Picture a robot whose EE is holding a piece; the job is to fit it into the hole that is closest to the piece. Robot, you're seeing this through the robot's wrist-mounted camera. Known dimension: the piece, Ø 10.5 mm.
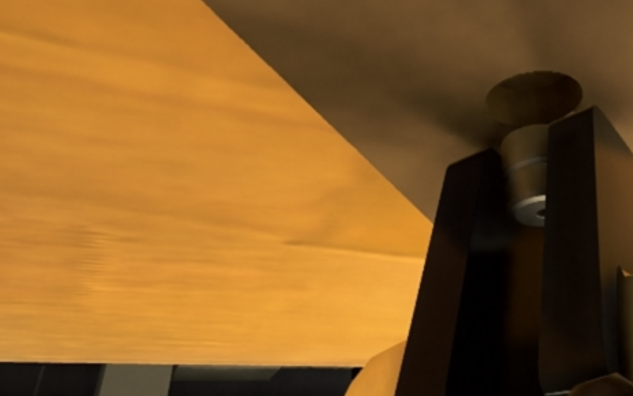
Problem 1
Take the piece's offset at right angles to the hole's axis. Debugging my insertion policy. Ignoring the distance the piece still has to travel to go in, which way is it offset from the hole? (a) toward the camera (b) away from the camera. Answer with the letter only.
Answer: b
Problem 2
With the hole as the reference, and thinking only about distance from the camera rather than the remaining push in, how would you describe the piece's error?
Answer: Further from the camera than the target
